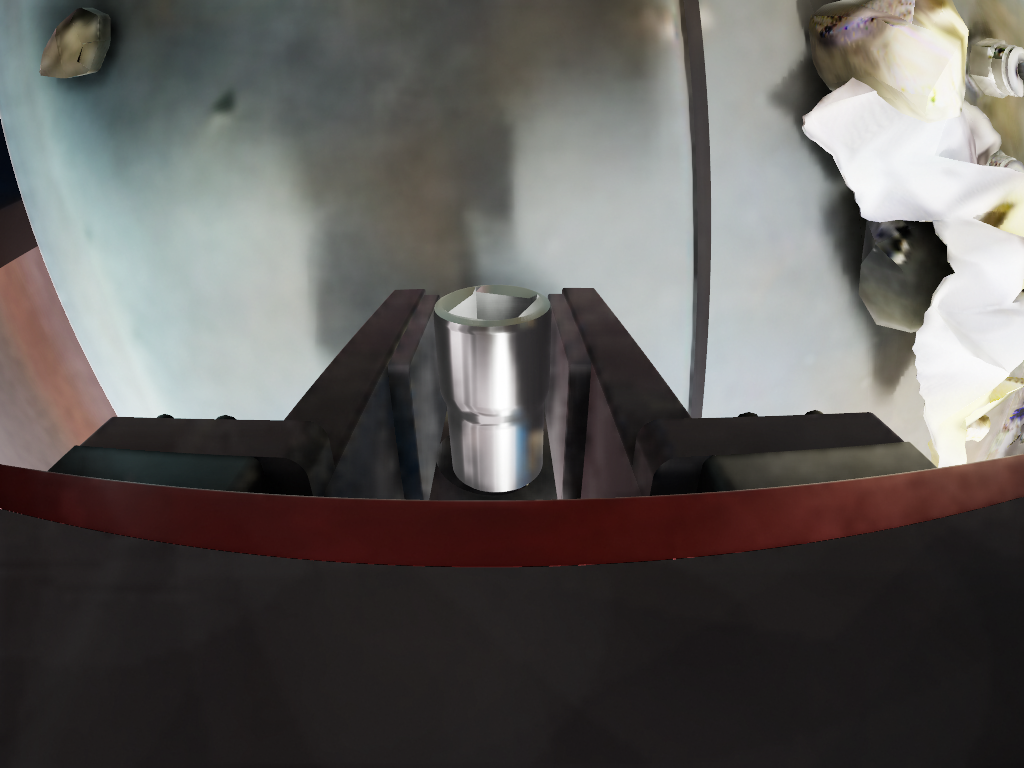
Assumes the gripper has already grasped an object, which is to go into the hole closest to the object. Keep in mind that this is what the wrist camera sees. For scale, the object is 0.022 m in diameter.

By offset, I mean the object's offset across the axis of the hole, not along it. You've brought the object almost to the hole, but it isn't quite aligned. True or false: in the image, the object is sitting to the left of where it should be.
False

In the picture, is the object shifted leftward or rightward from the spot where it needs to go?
It's shifted rightward.

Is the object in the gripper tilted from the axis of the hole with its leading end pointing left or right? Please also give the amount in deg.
right, 8.3 degrees

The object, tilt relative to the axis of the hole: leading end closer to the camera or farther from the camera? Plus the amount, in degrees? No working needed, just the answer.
closer, 3.0 degrees

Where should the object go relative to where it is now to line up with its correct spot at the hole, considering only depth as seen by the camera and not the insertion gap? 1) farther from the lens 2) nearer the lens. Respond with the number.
1

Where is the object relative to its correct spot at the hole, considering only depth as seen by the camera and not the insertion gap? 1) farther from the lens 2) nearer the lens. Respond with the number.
2
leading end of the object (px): (497, 464)
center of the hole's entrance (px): (487, 458)
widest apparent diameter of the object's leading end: 89 px
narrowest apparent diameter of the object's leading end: 56 px
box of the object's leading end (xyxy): [453, 438, 542, 494]
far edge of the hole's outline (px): (492, 427)
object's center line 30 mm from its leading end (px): (493, 340)
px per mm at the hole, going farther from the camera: 2.8
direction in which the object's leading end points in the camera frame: [0.01, 0.87, 0.49]
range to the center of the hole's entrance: 11.9 cm
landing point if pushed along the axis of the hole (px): (496, 475)
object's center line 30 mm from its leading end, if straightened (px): (515, 346)
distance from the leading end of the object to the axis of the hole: 5.8 mm
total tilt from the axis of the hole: 8.8 degrees
